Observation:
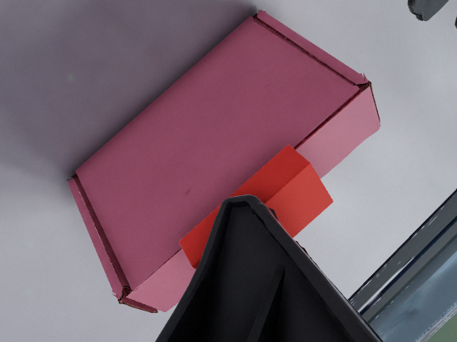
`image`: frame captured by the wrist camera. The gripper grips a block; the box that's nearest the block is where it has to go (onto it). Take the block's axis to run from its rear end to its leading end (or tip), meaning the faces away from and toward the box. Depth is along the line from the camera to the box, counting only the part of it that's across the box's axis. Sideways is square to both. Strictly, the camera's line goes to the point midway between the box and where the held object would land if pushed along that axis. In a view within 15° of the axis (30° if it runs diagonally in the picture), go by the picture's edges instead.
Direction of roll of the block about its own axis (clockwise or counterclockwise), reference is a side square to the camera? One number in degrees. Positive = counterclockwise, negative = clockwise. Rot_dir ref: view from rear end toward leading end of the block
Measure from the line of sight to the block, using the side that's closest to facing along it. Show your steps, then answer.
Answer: Across its leading end, its midline runs from x=198, y=256 to x=301, y=164
Square to the camera, that would run from x=196, y=254 to x=303, y=167
So it's rolled about 3° counterclockwise
So: +3
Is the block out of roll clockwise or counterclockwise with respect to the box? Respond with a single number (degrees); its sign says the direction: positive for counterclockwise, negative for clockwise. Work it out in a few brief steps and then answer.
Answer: Across its leading end, its midline runs from x=198, y=256 to x=301, y=164
Matched to the box, that would run from x=199, y=256 to x=301, y=164
So it's rolled about 0°
So: 0
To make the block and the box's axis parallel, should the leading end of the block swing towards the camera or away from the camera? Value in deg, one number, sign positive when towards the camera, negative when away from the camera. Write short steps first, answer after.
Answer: Leading end at x=250, y=210
10 mm back along its center line: x=263, y=226
If it were straight, that would be at x=264, y=227
The difference has a component of 1.0 px towards the camera
At about 1.73 px/mm, that's 1.0 / 1.73 = 0.6 mm
Its rear end leans asin(0.6 / 10) = 3° that way, so its leading end points away from the camera
So: +3
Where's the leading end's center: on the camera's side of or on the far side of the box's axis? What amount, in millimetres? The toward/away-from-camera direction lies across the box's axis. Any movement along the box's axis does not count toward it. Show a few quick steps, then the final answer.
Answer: Leading end at x=250, y=210, box at x=261, y=205
Gap along the axis ≈ 8.7 mm
Pushed straight on, it lands at x=239, y=196
Its miss has a component of 21.0 px towards the camera
Scale that way ≈ 1.69 px/mm
Offset = 21.0 / 1.69 = 12.4 mm
So: 12.4 mm to the camera's side
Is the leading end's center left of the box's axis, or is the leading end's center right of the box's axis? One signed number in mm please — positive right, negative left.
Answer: -4.4
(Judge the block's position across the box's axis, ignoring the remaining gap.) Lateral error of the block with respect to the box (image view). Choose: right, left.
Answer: Left
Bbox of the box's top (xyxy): [123, 80, 382, 314]
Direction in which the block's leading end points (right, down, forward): [-0.51, -0.57, 0.64]
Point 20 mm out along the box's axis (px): x=288, y=237
